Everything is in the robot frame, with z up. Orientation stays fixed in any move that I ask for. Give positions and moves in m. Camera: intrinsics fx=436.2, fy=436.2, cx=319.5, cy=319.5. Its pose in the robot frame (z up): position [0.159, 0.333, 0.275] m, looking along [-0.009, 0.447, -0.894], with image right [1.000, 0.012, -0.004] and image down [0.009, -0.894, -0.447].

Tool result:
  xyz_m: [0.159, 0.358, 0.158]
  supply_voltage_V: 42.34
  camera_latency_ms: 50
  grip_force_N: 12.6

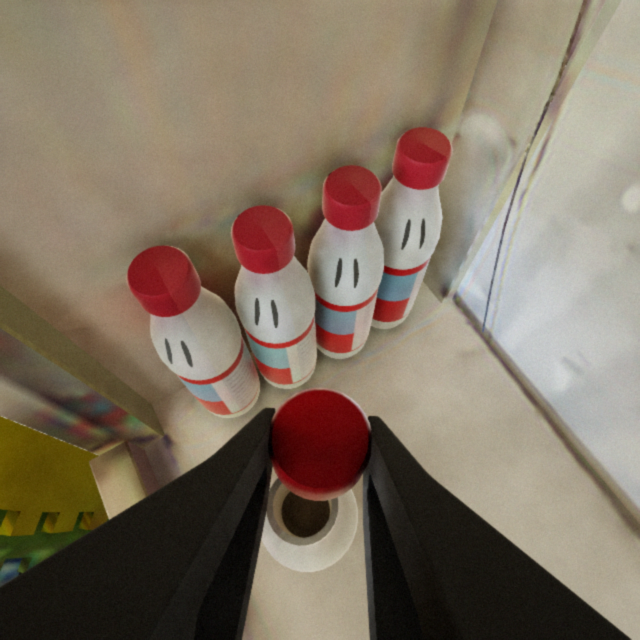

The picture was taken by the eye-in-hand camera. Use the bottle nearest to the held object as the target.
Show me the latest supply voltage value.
42.34 V
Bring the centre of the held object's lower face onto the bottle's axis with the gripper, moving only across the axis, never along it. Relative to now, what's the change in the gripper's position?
[-0.005, -0.012, 0.000]
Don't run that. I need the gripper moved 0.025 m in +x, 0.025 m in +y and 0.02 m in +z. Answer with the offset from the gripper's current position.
[0.025, 0.025, 0.020]
